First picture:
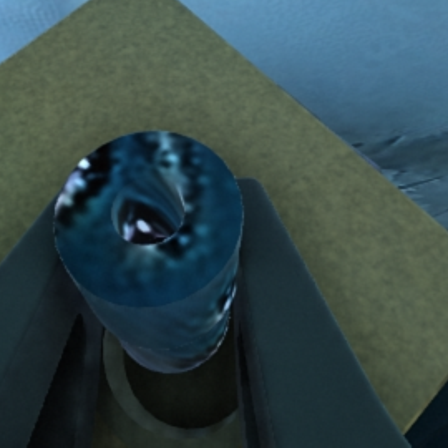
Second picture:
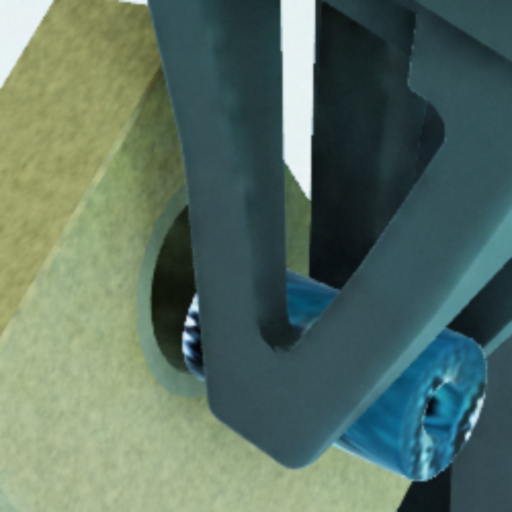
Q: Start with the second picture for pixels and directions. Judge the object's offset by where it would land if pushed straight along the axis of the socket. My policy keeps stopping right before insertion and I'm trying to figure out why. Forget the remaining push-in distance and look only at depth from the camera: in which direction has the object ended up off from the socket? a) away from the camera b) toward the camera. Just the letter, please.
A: a

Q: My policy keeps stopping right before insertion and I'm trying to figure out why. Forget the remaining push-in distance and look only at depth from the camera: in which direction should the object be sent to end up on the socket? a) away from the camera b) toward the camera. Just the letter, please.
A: b

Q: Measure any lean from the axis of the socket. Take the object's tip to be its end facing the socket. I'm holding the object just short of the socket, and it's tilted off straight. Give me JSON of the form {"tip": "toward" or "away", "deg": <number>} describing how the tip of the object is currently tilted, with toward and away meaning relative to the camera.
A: {"tip": "toward", "deg": 2}

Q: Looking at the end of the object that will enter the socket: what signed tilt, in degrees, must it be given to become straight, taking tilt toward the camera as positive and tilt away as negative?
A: -2°

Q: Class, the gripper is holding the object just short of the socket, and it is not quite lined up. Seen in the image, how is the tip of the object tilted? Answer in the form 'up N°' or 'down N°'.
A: up 10°

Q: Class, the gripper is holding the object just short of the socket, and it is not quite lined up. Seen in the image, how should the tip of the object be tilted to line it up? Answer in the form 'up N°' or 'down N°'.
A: down 10°

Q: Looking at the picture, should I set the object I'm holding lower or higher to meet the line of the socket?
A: higher

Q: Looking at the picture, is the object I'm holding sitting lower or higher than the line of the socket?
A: lower
